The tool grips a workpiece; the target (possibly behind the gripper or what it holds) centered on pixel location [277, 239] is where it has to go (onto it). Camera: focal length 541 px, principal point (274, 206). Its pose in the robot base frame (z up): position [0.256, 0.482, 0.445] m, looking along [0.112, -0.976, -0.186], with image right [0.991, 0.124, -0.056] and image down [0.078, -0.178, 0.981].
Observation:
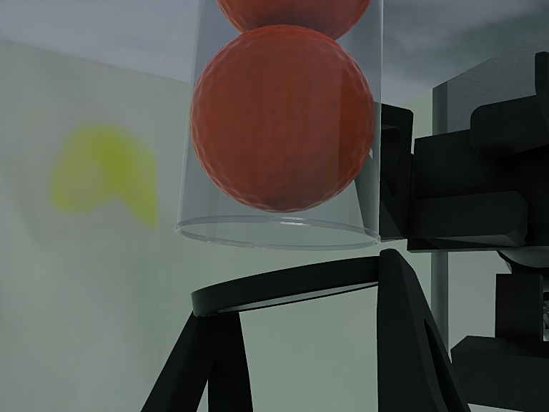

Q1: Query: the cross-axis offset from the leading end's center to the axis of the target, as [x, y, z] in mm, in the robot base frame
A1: [-4.5, 4.6, 0.0]
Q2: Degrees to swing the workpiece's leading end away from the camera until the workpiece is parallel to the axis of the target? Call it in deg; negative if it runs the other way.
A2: -1
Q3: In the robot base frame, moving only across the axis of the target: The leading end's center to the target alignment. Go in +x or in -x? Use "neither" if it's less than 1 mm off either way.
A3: -x
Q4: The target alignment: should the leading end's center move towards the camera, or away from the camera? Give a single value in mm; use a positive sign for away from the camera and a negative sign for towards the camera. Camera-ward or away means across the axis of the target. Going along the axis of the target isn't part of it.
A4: -5.2
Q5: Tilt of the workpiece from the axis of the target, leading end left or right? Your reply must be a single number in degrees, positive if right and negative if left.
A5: -13
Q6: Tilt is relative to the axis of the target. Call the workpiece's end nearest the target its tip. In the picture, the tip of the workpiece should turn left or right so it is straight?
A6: right
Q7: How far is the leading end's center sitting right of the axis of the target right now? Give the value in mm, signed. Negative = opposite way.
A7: +3.9
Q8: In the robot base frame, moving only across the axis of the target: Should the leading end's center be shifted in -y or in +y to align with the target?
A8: +y
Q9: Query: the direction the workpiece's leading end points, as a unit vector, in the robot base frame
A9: [-0.23, -0.06, -0.97]
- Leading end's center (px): (291, 277)
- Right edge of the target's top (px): (379, 244)
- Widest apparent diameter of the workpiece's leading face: 204 px
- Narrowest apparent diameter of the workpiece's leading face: 16 px
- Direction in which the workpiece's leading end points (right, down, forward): [-0.17, -0.96, 0.21]
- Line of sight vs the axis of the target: 83 degrees
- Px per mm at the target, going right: 4.4
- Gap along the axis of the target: 8.1 mm
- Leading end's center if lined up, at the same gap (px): (275, 275)
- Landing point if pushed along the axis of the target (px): (293, 242)
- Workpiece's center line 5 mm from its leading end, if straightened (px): (290, 299)
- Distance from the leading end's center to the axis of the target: 6.5 mm
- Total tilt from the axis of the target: 13 degrees
